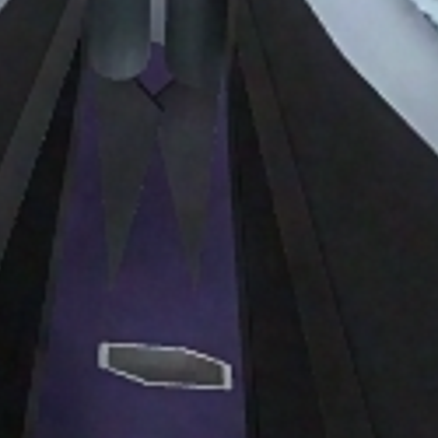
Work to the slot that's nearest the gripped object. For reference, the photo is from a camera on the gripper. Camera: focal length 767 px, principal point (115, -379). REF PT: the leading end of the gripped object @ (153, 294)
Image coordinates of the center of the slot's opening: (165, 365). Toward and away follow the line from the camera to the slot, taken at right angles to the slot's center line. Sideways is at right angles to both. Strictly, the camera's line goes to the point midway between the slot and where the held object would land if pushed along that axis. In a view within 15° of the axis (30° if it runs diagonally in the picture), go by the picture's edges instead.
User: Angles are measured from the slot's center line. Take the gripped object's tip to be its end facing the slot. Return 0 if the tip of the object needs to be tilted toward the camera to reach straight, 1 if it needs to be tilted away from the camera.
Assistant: 1

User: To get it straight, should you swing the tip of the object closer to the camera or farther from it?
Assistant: farther

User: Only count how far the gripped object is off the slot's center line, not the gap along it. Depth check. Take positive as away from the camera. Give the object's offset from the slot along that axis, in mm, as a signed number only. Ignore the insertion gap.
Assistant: +3.6

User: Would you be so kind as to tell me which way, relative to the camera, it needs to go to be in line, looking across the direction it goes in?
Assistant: Toward the camera
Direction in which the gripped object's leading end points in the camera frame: [0.00, 0.98, 0.21]
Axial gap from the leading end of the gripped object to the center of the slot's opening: 4.7 mm
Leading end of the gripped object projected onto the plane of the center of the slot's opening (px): (145, 309)
